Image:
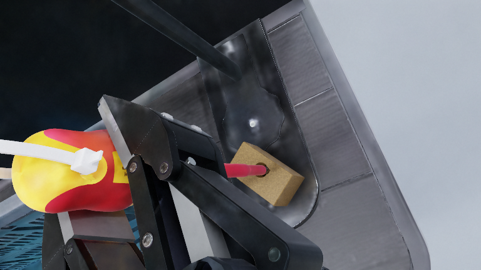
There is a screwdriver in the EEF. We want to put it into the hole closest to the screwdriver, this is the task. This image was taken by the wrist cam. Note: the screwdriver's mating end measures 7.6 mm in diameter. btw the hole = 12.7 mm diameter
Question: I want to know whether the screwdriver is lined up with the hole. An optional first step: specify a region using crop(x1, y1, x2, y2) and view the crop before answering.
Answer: crop(220, 110, 320, 210)
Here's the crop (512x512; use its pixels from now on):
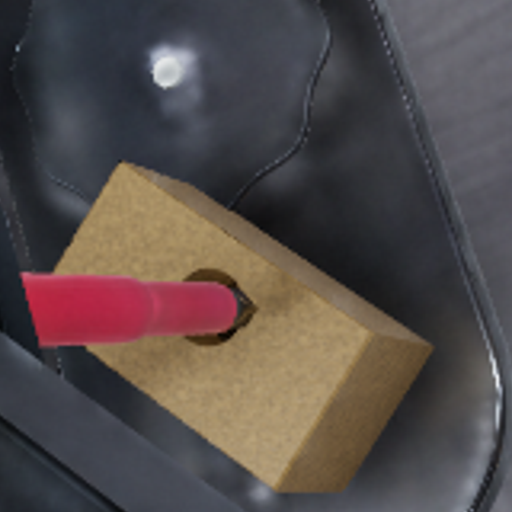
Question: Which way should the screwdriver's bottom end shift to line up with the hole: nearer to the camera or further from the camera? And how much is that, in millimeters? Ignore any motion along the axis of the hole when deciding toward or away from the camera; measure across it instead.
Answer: further, 8.1 mm
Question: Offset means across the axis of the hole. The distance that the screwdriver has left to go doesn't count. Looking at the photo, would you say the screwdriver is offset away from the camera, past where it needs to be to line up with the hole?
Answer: No
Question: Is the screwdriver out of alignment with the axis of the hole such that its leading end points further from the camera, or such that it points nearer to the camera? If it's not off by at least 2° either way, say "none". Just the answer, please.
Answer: none
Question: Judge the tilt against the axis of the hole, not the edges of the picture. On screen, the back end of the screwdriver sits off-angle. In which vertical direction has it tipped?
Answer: Down
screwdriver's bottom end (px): (254, 308)
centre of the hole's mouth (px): (208, 307)
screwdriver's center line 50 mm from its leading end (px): (115, 310)
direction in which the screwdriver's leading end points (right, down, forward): [0.44, 0.08, 0.89]
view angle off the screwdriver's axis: 22°
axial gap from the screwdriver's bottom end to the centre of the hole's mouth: 0.5 mm
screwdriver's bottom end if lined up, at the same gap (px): (206, 307)
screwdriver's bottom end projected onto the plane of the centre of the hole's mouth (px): (255, 308)
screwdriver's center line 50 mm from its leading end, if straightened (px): (115, 276)
